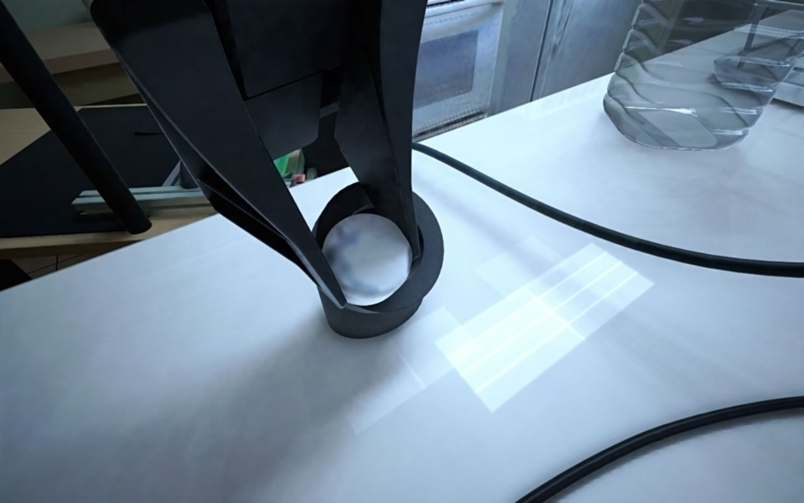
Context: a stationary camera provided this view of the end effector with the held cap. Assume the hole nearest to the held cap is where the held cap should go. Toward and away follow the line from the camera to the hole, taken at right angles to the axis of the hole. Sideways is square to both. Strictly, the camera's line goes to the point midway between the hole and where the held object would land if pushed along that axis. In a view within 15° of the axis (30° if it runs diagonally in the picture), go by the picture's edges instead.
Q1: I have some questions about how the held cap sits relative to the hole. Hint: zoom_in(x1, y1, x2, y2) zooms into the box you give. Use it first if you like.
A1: zoom_in(220, 130, 480, 390)
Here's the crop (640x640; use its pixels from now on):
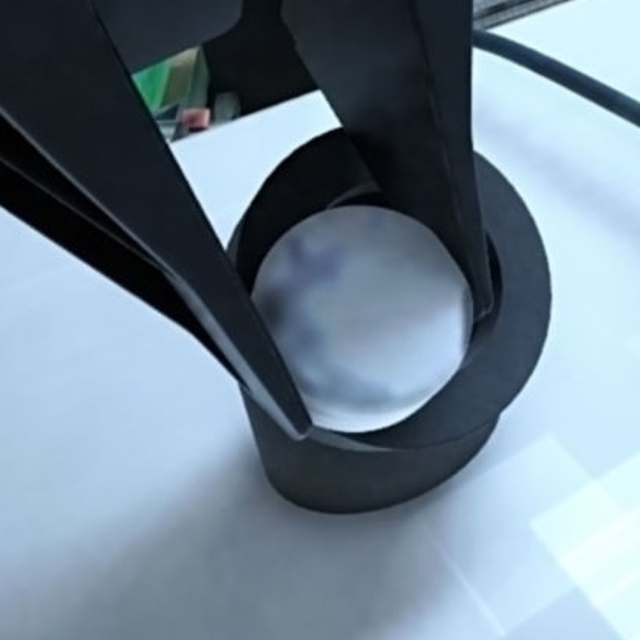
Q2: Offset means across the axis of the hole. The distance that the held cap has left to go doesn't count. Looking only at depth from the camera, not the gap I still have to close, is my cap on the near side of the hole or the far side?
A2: It's on the near side.
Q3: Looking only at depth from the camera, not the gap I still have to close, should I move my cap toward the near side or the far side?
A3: Toward the far side.
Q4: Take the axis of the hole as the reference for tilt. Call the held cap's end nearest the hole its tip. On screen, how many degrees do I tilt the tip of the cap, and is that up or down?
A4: 10°, up
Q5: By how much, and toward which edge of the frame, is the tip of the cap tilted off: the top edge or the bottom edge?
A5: 10° toward the bottom edge
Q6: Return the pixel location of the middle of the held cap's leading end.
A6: (351, 331)
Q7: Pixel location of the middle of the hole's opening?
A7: (405, 279)
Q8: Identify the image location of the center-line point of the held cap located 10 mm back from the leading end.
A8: (360, 316)
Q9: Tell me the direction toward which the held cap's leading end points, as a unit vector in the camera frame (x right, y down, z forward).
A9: [-0.27, 0.32, 0.91]
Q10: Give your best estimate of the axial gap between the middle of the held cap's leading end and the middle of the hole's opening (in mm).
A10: 8.5
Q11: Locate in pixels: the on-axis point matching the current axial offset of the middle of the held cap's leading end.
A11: (419, 271)
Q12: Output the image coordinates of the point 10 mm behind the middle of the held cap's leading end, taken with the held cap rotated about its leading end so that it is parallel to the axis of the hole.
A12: (365, 323)
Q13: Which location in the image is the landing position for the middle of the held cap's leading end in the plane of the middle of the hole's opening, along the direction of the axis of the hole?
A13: (340, 336)
